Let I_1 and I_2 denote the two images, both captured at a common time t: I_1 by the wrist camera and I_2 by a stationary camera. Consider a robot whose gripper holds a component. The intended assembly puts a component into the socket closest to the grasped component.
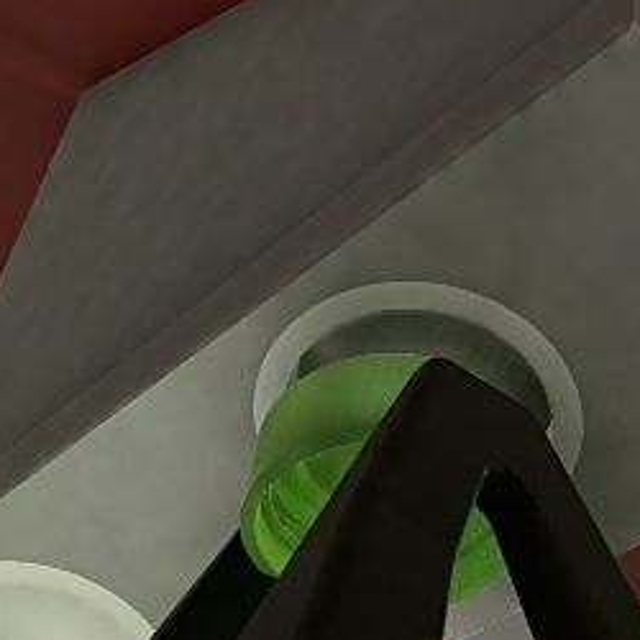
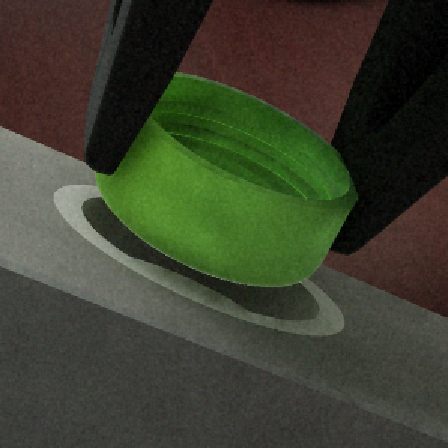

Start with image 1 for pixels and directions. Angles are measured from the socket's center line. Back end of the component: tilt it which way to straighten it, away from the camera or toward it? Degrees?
Toward the camera, 7.9°
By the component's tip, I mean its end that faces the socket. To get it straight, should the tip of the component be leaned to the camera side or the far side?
Lean it 7.9° to the far side.
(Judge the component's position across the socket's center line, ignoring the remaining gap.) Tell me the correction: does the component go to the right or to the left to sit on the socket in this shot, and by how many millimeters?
To the right, 2 millimeters
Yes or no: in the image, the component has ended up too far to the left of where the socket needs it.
Yes
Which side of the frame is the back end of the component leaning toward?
Right
